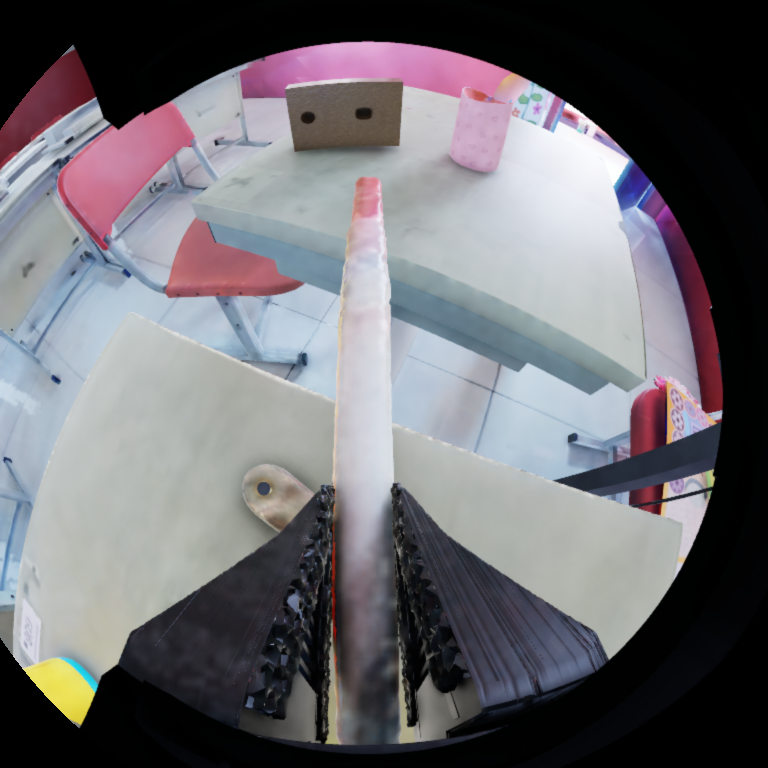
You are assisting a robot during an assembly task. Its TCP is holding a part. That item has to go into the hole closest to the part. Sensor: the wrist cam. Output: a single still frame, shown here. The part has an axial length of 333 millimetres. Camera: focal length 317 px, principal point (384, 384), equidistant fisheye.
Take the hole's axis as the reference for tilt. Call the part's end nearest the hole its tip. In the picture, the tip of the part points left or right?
right
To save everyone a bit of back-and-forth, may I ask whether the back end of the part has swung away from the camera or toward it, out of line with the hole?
Toward
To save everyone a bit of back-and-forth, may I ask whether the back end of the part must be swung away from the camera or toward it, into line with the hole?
Away
